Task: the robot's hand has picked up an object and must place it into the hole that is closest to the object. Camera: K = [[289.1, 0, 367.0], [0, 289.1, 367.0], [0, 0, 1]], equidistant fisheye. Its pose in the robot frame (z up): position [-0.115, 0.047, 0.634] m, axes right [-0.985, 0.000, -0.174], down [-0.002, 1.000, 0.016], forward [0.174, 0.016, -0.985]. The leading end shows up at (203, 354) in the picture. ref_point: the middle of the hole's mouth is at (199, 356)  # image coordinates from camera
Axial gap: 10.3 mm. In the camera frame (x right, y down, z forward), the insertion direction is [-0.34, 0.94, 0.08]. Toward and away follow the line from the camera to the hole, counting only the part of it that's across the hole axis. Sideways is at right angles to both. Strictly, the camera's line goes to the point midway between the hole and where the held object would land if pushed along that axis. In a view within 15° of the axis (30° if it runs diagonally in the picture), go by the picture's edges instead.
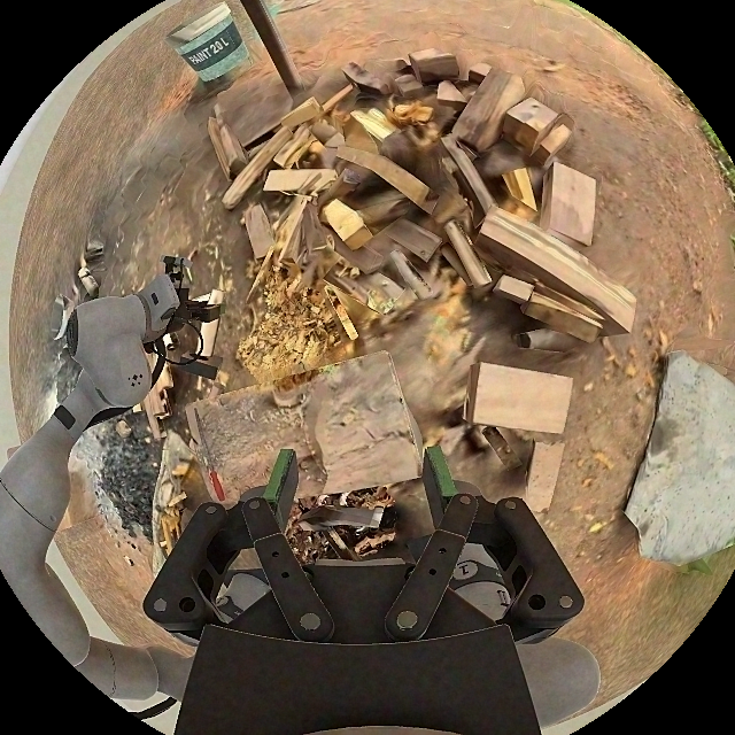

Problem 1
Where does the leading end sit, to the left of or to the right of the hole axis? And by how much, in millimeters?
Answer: Hard to tell from this view: somewhere between 4 mm right and 16 mm right. I'd look again from closer, or from another side.
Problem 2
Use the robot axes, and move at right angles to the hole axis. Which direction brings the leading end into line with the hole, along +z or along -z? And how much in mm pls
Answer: Can't tell exactly from this view: somewhere between 3 mm -z and 14 mm +z. A closer look or another angle would help.
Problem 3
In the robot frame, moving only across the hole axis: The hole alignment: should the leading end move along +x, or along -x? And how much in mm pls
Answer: Hard to tell from this view: probably between 6 mm +x and 23 mm +x. A closer look or another angle would help.
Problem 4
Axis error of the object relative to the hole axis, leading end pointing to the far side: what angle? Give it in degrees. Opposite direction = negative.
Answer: -4
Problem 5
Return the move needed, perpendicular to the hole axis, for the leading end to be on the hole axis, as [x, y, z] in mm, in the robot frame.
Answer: [13.3, -4.9, -0.7]
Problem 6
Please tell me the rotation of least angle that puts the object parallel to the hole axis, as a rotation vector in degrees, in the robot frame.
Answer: [-1, 0, -6]
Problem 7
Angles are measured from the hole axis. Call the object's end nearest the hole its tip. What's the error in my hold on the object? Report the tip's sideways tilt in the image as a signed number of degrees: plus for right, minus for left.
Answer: 4°
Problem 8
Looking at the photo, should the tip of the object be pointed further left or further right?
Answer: It should be pointed further left.
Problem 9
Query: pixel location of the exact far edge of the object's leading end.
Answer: (204, 353)
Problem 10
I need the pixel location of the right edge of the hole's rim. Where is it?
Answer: (208, 359)
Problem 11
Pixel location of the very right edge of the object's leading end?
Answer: (212, 356)
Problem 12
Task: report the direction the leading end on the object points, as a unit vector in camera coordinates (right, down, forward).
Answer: [-0.24, 0.97, 0.05]
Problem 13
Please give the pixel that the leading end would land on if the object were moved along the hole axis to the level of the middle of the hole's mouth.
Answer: (202, 359)
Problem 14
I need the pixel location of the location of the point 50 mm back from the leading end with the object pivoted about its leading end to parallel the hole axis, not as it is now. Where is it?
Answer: (209, 333)
